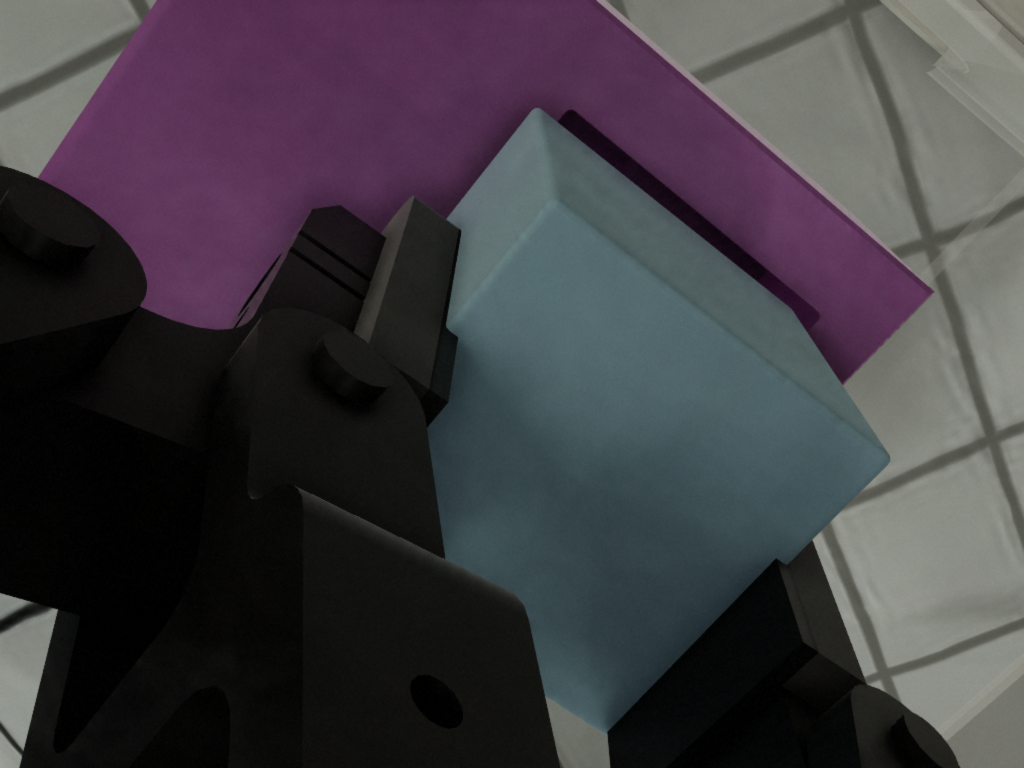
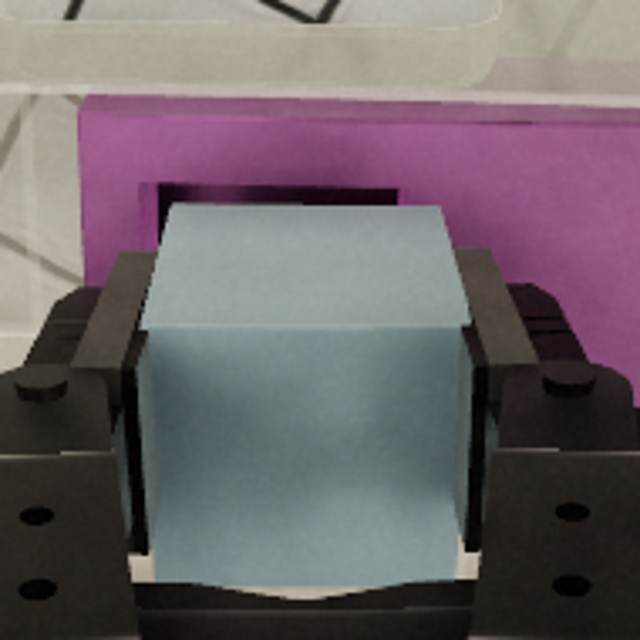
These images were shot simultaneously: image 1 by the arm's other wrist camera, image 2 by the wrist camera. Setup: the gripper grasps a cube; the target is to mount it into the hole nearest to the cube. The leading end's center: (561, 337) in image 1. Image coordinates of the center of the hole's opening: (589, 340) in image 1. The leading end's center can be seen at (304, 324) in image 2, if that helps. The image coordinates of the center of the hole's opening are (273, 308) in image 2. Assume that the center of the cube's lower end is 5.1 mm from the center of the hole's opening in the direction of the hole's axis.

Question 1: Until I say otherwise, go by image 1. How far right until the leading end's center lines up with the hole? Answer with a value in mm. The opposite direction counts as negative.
2.9

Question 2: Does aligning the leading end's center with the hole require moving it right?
yes

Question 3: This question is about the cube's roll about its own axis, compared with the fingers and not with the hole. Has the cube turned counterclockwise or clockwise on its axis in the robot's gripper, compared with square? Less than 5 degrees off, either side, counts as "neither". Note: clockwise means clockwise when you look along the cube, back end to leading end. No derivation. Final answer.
neither

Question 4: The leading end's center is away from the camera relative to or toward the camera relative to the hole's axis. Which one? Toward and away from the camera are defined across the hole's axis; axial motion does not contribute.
toward

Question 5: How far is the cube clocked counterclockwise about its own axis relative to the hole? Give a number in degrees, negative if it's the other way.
1

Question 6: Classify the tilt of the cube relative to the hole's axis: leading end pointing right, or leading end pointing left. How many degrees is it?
right, 1 degree
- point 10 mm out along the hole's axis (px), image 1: (598, 375)
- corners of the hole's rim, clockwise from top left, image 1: (569, 106), (823, 315), (607, 541), (358, 365)
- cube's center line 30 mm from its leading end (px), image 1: (581, 467)
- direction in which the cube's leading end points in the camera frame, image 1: [-0.02, -0.40, 0.92]
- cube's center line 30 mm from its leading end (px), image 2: (305, 443)
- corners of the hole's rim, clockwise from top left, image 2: (138, 182), (412, 188), (399, 422), (145, 416)
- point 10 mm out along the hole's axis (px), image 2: (271, 342)
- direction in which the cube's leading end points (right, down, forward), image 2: [-0.01, -0.22, 0.97]
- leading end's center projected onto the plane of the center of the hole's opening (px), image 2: (304, 307)
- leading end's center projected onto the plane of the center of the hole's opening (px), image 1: (558, 320)
